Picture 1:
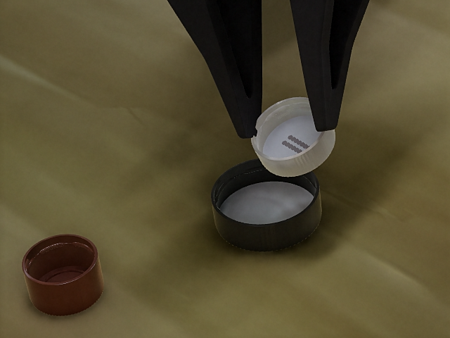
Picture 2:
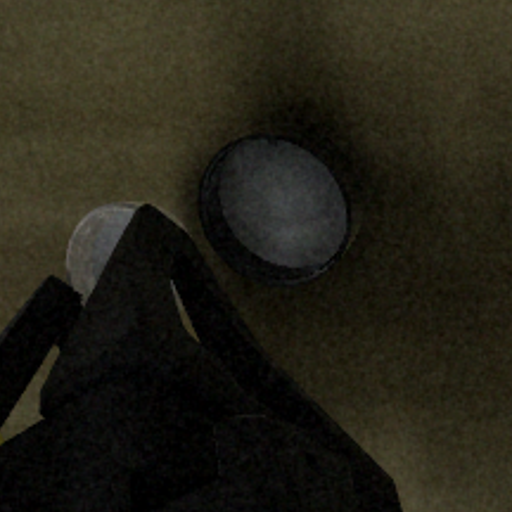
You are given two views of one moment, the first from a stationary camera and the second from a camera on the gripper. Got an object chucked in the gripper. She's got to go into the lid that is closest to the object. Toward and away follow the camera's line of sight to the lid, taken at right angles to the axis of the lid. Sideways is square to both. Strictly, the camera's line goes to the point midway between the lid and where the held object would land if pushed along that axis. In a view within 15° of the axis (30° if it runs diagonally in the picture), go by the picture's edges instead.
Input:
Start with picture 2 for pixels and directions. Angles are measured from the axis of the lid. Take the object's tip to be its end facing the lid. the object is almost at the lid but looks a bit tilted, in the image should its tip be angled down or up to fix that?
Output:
its tip should be angled up.
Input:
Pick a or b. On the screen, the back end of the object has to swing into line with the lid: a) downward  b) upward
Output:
a
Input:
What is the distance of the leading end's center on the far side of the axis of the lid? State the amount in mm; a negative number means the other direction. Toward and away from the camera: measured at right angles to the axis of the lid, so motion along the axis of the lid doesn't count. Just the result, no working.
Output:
18.4
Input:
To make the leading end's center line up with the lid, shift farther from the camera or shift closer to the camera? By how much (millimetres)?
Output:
closer, 18.4 mm
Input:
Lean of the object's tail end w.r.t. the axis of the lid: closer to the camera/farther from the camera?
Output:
closer
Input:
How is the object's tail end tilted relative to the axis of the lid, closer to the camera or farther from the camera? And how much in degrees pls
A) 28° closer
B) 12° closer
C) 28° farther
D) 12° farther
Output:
B
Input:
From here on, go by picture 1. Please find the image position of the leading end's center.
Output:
(298,146)
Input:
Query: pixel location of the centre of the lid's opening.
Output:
(264,190)
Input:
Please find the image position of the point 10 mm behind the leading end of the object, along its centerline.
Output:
(289,129)
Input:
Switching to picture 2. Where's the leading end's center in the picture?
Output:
(142,264)
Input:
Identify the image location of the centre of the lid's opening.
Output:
(271,213)
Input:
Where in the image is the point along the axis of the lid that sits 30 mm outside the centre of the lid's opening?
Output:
(224,256)
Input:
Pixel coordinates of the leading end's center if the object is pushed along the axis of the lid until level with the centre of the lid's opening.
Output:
(199,220)
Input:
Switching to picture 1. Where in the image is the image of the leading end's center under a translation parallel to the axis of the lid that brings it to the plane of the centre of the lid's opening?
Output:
(305,210)
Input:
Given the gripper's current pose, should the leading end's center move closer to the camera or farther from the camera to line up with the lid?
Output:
farther
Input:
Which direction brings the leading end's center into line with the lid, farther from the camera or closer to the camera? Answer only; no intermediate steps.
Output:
farther
